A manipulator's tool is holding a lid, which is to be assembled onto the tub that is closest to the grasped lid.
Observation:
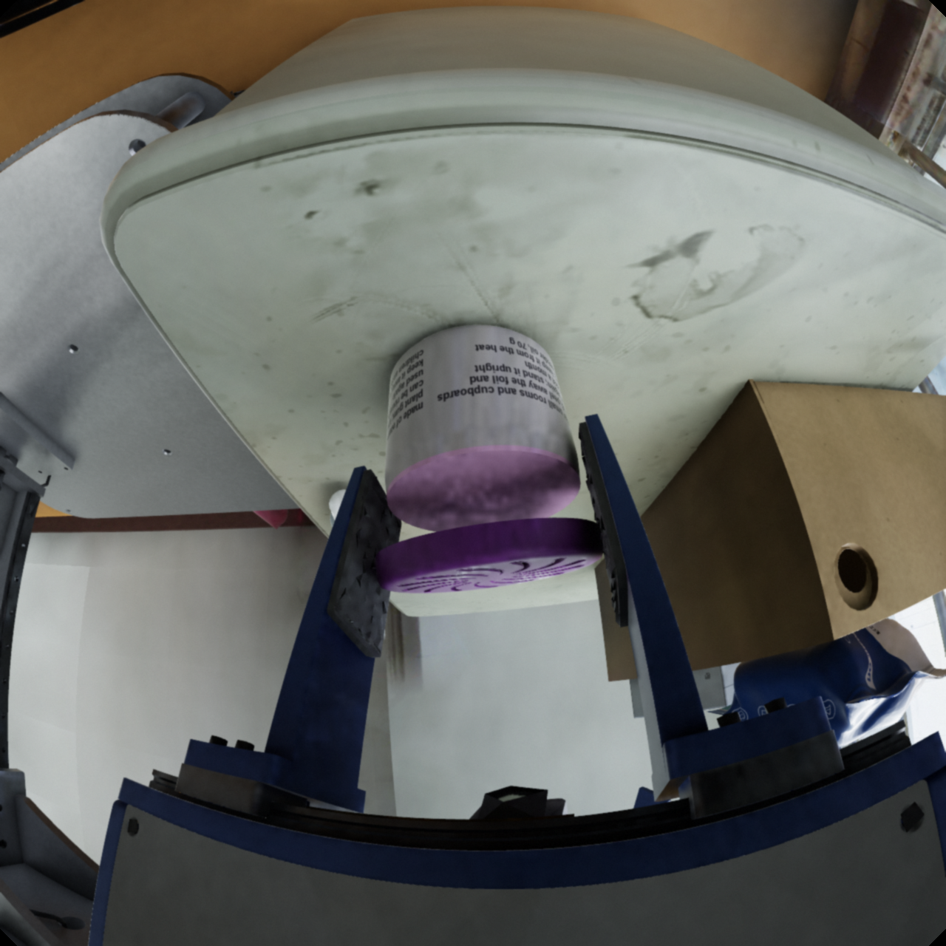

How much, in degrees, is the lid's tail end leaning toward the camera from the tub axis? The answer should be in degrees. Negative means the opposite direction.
-8
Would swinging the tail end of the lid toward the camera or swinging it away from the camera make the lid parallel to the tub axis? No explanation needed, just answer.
toward
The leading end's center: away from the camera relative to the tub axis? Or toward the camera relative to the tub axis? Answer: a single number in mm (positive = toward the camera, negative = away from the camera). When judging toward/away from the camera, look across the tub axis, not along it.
+0.5
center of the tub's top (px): (484, 500)
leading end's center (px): (488, 548)
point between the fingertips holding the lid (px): (481, 476)
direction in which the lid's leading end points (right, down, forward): [-0.13, -0.93, 0.34]
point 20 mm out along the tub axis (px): (491, 565)
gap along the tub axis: 15.1 mm
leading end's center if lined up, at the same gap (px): (489, 549)
